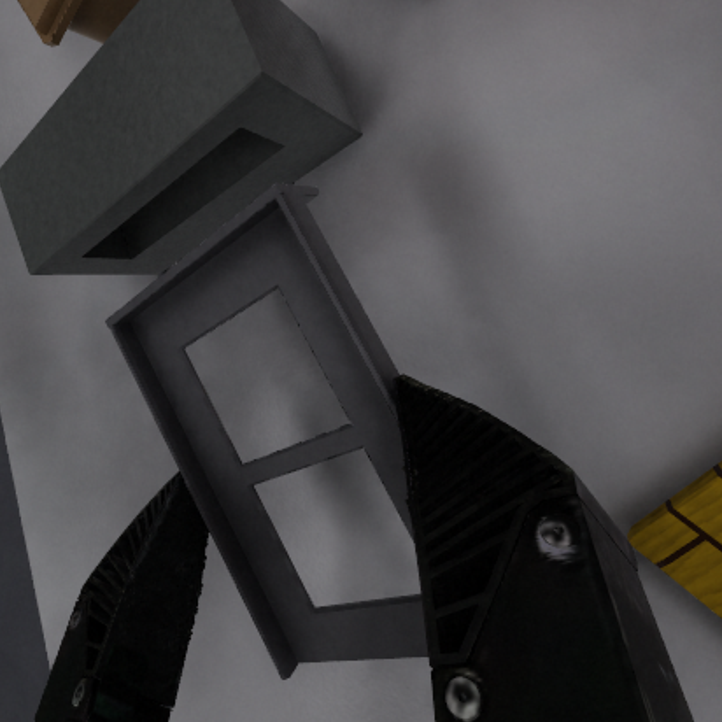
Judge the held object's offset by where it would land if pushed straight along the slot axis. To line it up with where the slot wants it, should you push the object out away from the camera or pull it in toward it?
Push out
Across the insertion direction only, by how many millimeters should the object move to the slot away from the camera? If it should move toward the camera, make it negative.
+14 mm
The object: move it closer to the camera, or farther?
Farther
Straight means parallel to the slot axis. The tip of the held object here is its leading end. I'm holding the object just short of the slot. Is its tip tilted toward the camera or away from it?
Toward the camera.
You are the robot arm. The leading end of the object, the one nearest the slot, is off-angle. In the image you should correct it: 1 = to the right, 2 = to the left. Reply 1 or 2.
1
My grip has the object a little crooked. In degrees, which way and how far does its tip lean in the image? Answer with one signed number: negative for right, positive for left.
6°
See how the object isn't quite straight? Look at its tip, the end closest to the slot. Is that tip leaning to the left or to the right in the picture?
Left
